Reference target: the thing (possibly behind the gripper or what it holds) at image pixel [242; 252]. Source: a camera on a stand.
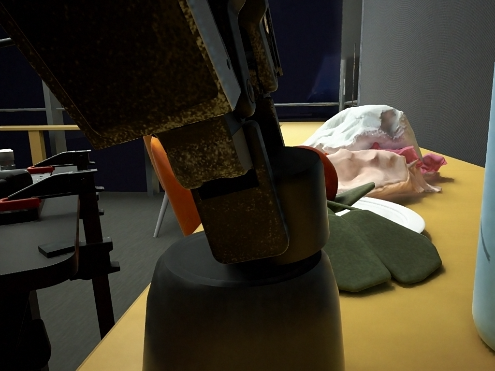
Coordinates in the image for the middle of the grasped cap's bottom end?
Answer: (274, 235)
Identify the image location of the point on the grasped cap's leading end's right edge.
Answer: (329, 229)
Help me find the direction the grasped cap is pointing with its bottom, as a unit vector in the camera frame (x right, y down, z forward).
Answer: [0.14, 0.93, 0.34]
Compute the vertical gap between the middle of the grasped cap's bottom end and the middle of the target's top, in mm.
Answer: 6.3
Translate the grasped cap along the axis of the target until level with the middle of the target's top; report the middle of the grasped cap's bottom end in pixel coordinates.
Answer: (274, 252)
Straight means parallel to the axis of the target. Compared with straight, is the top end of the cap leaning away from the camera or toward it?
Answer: Toward
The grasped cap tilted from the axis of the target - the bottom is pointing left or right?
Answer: right
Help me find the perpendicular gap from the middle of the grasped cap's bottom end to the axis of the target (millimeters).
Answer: 11.2
